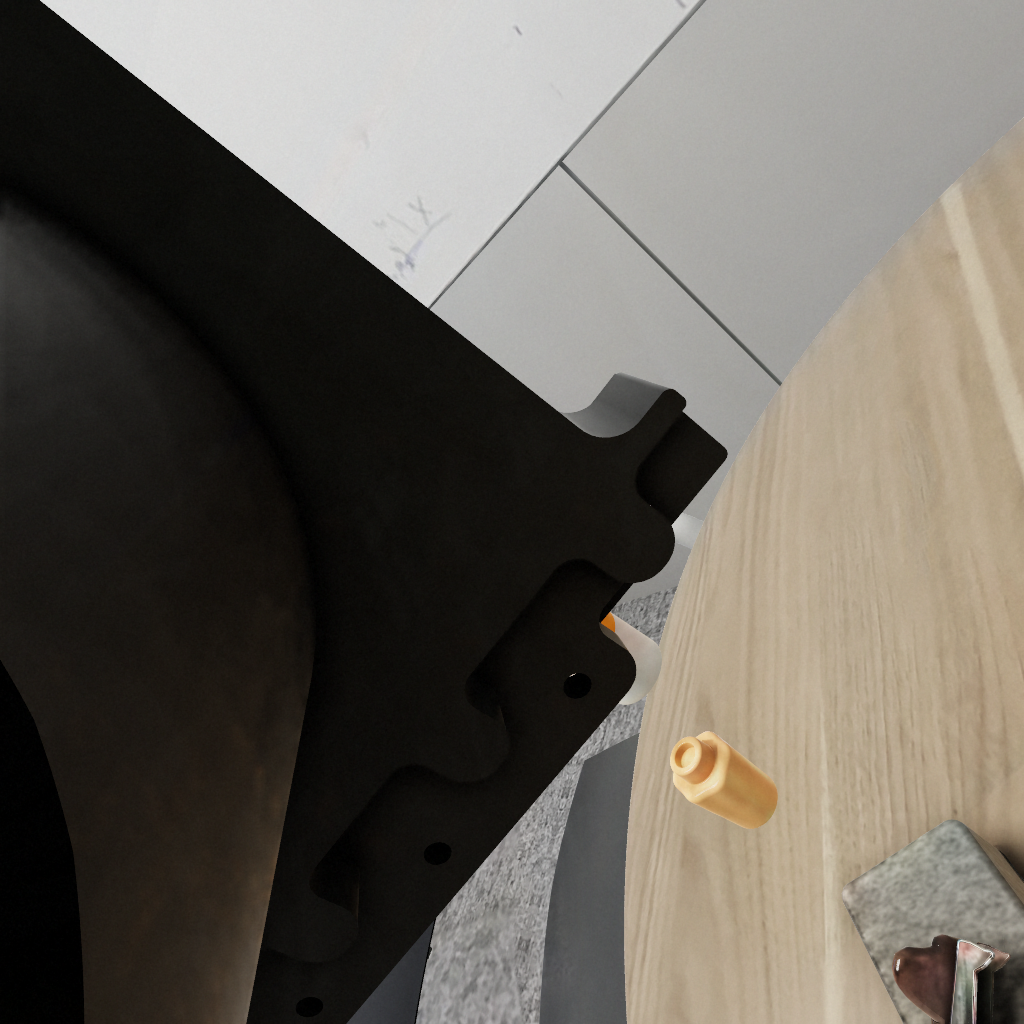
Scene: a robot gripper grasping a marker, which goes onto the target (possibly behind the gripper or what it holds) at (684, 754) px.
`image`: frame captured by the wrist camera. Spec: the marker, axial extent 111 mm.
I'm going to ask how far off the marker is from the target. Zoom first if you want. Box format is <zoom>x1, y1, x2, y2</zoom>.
<zoom>610, 590, 830, 810</zoom>
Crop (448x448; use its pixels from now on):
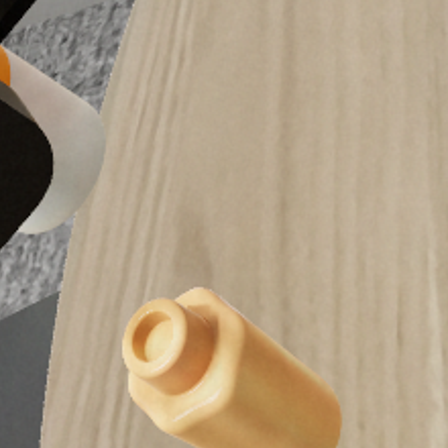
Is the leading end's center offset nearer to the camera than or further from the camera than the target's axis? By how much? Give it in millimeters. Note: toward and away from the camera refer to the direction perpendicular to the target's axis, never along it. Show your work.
Leading end at x=51, y=166, target at x=151, y=335
Gap along the axis ≈ 29.9 mm
Pushed straight on, it lands at x=213, y=278
Its miss has a component of 23.2 px nearer to the camera
Scale that way ≈ 5.6 px/mm
Offset = 23.2 / 5.6 = 4.1 mm
=> nearer, 4.1 mm
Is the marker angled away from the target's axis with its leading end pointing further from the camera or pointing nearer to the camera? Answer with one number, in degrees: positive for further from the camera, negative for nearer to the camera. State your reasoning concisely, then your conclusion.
If it were straight, the marker would be seen about 55° from end-on
It's seen about 51° from end-on
Its back end leans 55 - 51 = 4° nearer to the camera, so its leading end points further from the camera
=> 4
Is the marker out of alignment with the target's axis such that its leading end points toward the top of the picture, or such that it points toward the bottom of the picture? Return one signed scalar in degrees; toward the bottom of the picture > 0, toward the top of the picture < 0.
-2
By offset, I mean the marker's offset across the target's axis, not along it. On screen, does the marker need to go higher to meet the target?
No
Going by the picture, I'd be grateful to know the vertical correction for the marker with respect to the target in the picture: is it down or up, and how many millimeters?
Down, 10.5 mm
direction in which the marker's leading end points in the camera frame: [0.75, 0.52, 0.40]
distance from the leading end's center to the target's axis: 11.3 mm
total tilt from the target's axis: 4°
